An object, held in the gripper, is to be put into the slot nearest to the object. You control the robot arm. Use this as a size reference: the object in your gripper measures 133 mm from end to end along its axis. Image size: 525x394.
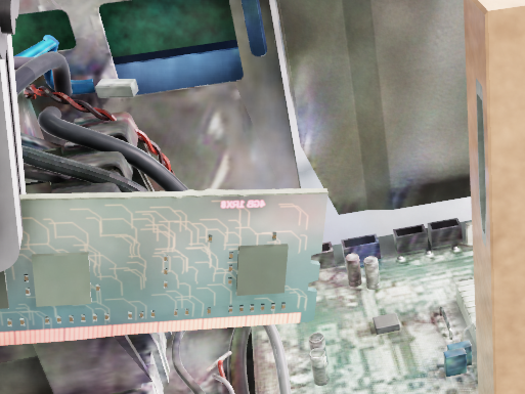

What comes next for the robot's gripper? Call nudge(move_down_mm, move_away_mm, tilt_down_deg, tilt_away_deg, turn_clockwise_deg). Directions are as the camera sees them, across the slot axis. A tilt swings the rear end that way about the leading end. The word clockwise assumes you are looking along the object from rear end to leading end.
nudge(-12.4, 2.5, 8, 12, 0)
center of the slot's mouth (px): (481, 168)
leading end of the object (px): (320, 258)
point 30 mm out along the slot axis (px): (340, 192)
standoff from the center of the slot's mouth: 36.3 mm
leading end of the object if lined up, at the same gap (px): (309, 197)
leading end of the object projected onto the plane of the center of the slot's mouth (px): (494, 226)
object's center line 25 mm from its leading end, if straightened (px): (193, 280)
